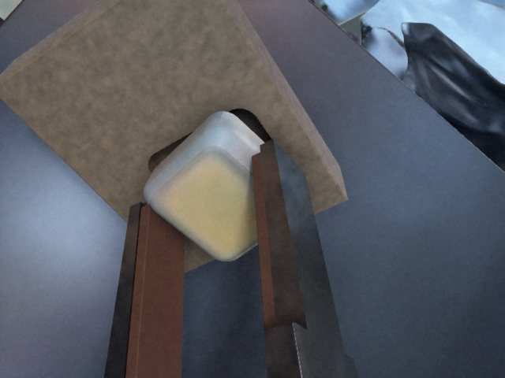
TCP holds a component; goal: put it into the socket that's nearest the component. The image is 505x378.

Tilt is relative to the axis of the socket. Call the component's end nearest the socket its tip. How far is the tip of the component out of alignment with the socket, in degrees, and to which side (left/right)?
8 degrees, right

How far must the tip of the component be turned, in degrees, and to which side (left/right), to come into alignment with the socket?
8 degrees, left

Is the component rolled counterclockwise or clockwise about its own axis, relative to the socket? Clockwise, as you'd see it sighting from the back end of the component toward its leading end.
counterclockwise

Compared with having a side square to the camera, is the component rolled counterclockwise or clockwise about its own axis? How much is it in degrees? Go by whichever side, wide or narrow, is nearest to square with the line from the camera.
28° clockwise

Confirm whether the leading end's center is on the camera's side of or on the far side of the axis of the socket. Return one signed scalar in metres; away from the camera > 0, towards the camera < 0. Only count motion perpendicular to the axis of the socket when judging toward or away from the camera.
-0.0018

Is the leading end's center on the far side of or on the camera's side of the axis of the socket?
camera's side

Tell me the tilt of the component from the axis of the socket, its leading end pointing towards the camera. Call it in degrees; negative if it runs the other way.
-2

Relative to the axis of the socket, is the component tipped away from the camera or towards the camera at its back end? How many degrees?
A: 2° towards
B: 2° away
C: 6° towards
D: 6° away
A

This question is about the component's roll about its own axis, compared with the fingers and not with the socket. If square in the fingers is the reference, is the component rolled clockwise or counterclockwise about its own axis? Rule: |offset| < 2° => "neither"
counterclockwise

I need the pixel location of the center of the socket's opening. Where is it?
(226, 177)

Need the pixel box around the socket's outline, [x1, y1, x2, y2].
[139, 101, 309, 239]

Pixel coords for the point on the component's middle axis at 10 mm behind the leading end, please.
(221, 201)

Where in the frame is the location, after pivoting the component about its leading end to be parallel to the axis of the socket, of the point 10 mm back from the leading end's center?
(226, 202)

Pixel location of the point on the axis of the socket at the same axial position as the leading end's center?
(226, 185)

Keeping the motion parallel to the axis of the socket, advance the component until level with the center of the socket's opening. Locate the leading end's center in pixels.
(228, 172)
